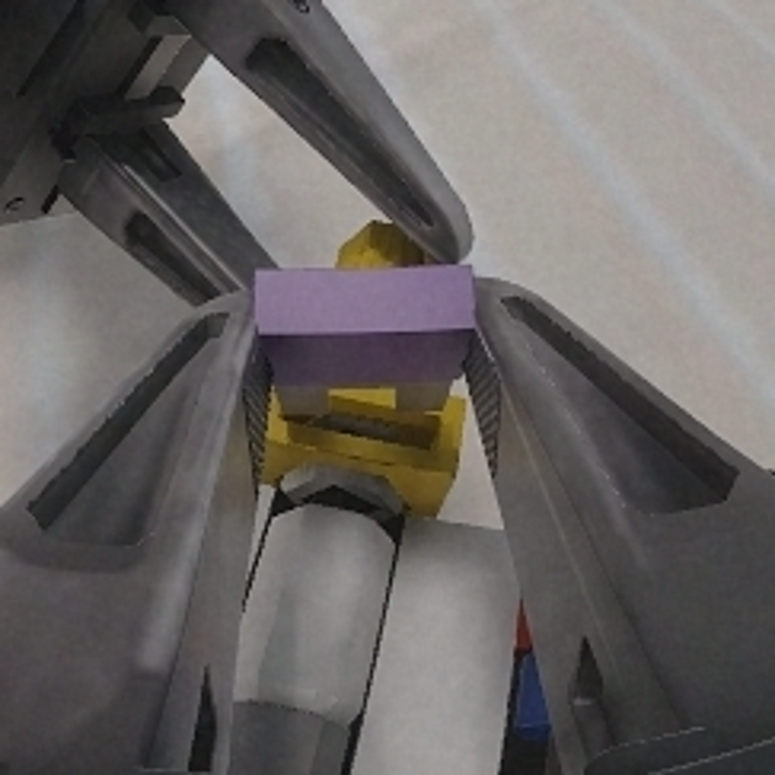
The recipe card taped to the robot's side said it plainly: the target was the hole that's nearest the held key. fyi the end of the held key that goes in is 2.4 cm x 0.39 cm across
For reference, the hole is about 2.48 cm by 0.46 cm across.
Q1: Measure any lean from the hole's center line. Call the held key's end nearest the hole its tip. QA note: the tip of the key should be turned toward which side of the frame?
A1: Left

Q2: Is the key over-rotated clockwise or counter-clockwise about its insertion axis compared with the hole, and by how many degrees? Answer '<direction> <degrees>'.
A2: counter-clockwise 12

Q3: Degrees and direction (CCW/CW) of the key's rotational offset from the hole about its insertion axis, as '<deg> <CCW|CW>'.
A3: 12 CCW

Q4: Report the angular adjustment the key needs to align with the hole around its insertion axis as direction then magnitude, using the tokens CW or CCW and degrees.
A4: CW 12

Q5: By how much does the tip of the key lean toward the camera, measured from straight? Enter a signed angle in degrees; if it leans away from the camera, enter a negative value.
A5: -16°

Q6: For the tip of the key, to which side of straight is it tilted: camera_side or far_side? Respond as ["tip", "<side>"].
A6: ["tip", "far_side"]
